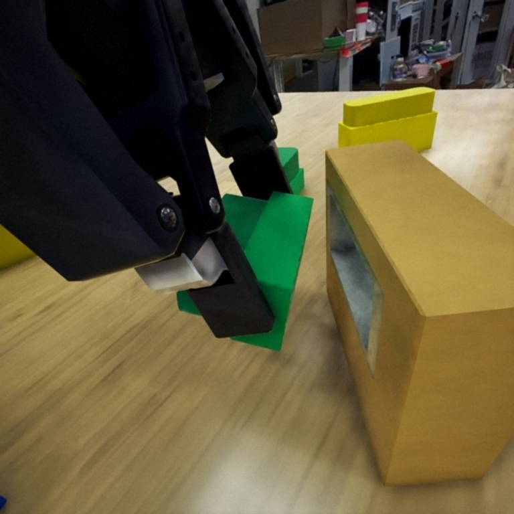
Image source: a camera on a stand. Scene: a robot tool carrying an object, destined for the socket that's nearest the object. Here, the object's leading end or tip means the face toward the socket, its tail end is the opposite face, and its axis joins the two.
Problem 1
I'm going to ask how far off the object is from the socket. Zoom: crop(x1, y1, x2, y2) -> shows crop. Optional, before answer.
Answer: crop(210, 80, 510, 380)
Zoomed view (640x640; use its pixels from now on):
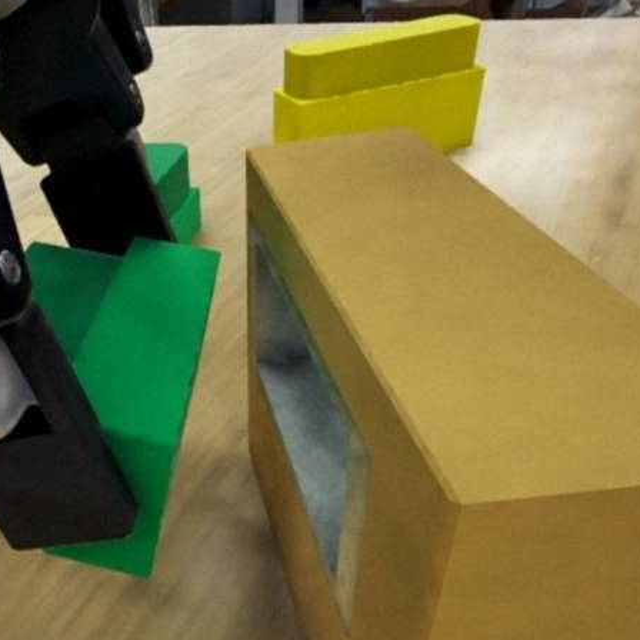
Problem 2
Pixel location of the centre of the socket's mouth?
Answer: (290, 391)
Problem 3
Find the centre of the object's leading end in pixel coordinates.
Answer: (189, 396)
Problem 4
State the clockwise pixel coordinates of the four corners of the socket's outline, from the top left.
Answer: (256, 240), (350, 439), (335, 585), (256, 363)
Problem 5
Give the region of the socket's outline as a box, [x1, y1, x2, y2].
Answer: [256, 240, 350, 585]
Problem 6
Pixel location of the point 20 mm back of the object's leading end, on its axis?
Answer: (87, 375)
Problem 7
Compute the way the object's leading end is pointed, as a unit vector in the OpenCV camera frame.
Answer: [0.97, 0.20, -0.15]
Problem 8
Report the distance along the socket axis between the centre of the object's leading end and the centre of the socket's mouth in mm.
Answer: 19.1 mm
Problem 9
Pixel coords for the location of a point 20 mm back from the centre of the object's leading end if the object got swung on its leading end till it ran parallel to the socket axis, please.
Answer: (84, 409)
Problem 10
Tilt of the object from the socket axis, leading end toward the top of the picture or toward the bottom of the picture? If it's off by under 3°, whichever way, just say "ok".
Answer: Down
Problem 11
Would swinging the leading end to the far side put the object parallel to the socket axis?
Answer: Yes
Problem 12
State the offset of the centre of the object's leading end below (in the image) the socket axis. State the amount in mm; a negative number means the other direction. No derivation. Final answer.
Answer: -1.2
